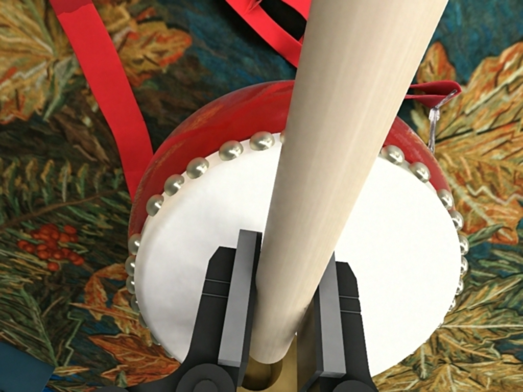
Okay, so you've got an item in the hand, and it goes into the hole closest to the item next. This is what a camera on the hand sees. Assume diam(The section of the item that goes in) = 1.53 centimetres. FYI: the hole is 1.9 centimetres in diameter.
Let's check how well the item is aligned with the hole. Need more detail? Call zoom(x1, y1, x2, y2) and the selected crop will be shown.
zoom(170, 192, 370, 392)
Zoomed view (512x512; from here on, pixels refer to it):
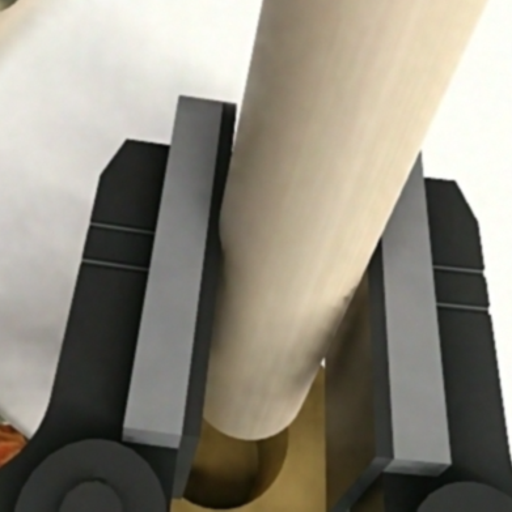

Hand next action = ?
Swing the item's back end 5.2° right and 7.9° down in the image, pivoting on its leading end. Shift the item 2.0 mm left and 3.9 mm down in the image. Then slide it straight in.

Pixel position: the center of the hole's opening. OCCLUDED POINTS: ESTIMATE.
[219, 428]

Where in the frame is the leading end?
[245, 383]

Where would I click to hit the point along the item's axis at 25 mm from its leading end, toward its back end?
[277, 287]

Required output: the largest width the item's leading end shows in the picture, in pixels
119

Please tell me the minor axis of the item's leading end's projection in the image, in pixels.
111

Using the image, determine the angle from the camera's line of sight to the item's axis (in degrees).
24.7

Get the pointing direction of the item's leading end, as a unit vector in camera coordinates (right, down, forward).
[-0.13, 0.72, 0.69]

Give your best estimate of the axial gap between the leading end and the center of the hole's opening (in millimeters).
7.0

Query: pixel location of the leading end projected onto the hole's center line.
[230, 414]

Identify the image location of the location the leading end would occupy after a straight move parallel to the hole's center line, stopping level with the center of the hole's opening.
[233, 398]

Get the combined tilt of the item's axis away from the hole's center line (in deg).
9.5
